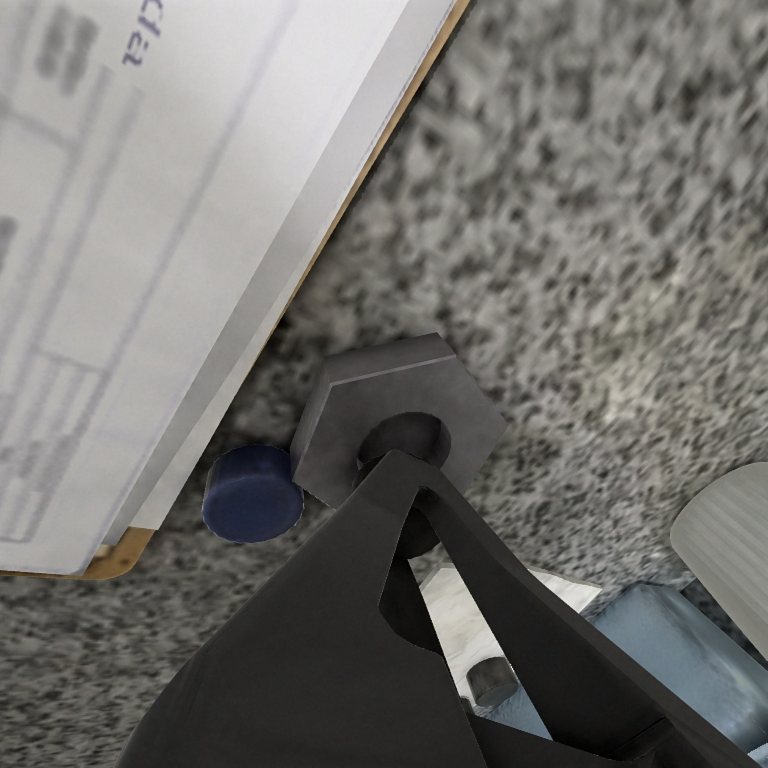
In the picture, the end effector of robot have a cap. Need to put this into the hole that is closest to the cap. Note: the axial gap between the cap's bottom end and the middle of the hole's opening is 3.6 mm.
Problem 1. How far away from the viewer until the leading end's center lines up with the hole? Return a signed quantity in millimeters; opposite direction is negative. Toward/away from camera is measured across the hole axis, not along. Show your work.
Leading end at [396, 489], hole at [405, 453]
Gap along the axis ≈ 3.6 mm
Pushed straight in, it lands at [393, 480]
Its miss has a component of 20.7 px away from the viewer
Scale that way ≈ 2.6 px/mm
Offset = 20.7 / 2.6 = 8.0 mm
Final answer: -8.0
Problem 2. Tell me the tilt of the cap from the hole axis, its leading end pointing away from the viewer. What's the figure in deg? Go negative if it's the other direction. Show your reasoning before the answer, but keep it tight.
Leading end at [396, 489]
10 mm back along its center line: [398, 515]
If it were straight, that would be at [407, 518]
The difference has a component of 5.0 px toward the viewer
At about 2.58 px/mm, that's 5.0 / 2.58 = 1.9 mm
Its rear end leans asin(1.9 / 10) = 11° that way, so its leading end points away from the viewer
Final answer: 11
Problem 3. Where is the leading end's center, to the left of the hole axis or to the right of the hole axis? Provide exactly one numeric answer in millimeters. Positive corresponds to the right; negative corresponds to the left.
-5.7
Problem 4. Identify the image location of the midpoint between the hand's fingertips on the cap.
[393, 500]
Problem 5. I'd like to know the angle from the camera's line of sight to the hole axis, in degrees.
44°
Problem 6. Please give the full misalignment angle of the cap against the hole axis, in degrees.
16°
